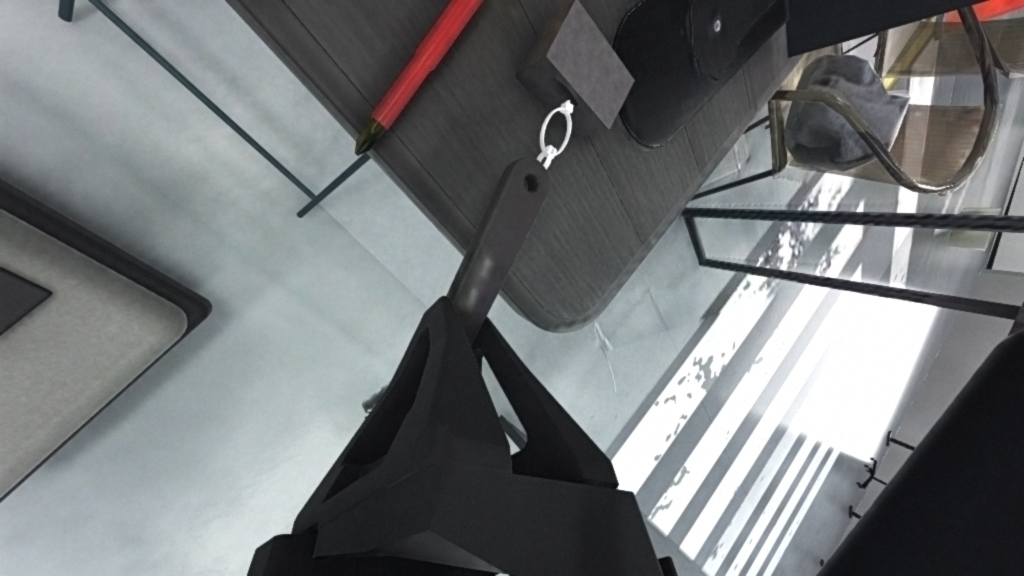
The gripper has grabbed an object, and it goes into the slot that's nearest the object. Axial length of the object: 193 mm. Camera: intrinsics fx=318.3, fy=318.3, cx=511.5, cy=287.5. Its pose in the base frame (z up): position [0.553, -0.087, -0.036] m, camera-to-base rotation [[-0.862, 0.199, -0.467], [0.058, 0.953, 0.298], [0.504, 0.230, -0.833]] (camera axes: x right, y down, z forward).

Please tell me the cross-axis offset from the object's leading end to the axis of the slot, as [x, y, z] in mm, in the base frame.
[3.1, -2.2, -2.5]
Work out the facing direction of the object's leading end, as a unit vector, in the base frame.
[-0.59, -0.80, -0.09]
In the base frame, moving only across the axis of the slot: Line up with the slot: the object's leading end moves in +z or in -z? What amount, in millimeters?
2.5 mm -z
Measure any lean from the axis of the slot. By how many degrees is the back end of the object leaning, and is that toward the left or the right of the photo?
2°, toward the right.
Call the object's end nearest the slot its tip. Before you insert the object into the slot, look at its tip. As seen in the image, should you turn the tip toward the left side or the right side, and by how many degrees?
The right side, 2 degrees
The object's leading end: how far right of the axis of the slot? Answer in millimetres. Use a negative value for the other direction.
4.5
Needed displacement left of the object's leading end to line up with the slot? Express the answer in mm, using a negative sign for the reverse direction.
4.5
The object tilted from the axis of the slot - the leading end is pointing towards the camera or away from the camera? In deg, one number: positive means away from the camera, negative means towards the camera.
5
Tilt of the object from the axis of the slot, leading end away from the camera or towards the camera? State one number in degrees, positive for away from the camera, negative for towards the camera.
5
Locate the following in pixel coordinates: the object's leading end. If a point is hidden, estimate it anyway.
(569, 102)
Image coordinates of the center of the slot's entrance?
(563, 92)
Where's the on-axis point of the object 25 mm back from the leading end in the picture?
(548, 147)
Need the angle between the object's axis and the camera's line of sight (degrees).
53
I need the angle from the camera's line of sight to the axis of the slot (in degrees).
57
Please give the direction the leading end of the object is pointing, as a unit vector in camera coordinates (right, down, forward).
[0.41, -0.90, 0.11]
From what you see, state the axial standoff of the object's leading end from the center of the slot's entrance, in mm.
2.8
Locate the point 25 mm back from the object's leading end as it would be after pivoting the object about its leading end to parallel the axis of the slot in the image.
(545, 148)
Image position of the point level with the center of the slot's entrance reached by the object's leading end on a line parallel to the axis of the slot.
(572, 97)
